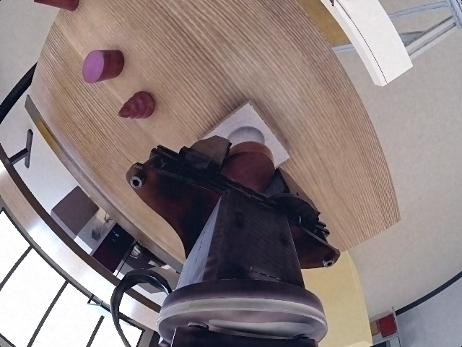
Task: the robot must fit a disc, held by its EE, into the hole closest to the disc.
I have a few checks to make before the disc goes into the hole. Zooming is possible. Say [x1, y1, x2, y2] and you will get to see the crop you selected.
[180, 80, 310, 210]
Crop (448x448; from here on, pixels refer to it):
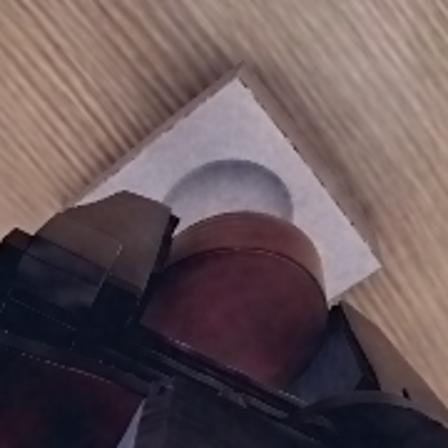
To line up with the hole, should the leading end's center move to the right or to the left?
Left
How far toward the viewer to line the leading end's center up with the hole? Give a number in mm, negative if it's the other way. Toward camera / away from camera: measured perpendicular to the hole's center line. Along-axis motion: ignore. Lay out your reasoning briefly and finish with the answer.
Leading end at (230, 291), hole at (223, 222)
Gap along the axis ≈ 60.0 mm
Pushed straight in, it lands at (248, 194)
Its miss has a component of 32.6 px toward the viewer
Scale that way ≈ 3.21 px/mm
Offset = 32.6 / 3.21 = 10.2 mm
Answer: -10.2
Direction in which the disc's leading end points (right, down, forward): [0.13, -0.51, 0.85]
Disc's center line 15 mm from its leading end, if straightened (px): (224, 328)
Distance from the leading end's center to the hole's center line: 11.5 mm
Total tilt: 1°
